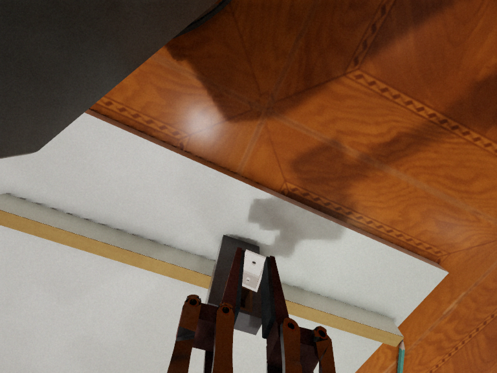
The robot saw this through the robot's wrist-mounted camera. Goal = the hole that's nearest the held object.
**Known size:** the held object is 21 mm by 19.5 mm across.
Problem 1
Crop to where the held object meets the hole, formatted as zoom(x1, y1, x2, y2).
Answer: zoom(190, 240, 290, 340)
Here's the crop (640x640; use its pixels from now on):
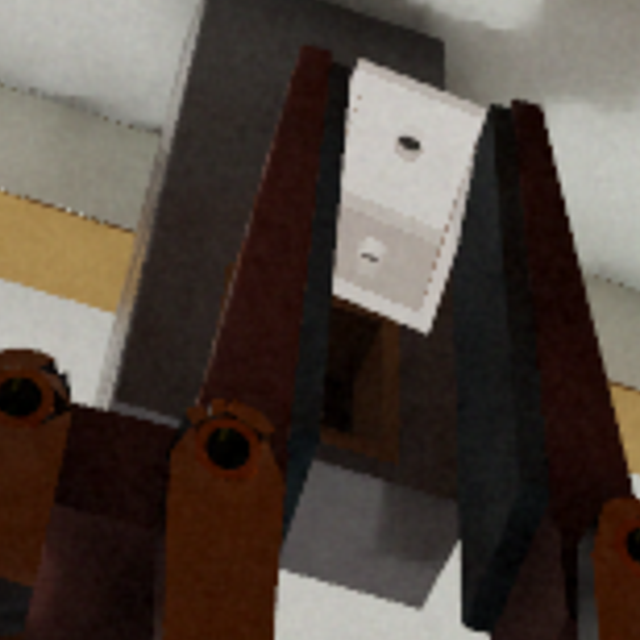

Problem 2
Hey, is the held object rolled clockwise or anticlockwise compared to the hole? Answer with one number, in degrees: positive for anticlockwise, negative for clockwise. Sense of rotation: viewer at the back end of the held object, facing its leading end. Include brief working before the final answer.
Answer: Across its leading end, its midline runs from (301, 224) to (441, 284)
Matched to the hole, that would run from (297, 236) to (443, 271)
So it's rolled about 14° clockwise
=> -14

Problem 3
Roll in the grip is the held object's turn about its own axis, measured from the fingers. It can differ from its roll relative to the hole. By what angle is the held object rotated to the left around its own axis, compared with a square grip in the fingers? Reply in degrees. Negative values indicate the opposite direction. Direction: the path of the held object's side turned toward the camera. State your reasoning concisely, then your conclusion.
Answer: Across its leading end, its midline runs from (301, 224) to (441, 284)
Square in the fingers, that would run from (298, 235) to (443, 272)
So it's rolled about 12° to the left
=> 12

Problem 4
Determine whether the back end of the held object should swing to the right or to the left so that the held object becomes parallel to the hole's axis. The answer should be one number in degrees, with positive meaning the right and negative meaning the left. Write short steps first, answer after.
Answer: Leading end at (370, 254)
20 mm back along its center line: (410, 137)
If it were straight, that would be at (423, 142)
The difference has a component of 13.7 px to the left
At about 7.56 px/mm, that's 13.7 / 7.56 = 1.8 mm
Its back end leans asin(1.8 / 20) = 5° that way, so its leading end points to the right
=> 5
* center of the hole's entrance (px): (309, 356)
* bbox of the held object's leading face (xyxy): [280, 182, 454, 334]
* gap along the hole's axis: 20.9 mm
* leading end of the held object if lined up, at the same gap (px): (360, 247)
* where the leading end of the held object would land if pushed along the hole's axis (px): (319, 363)
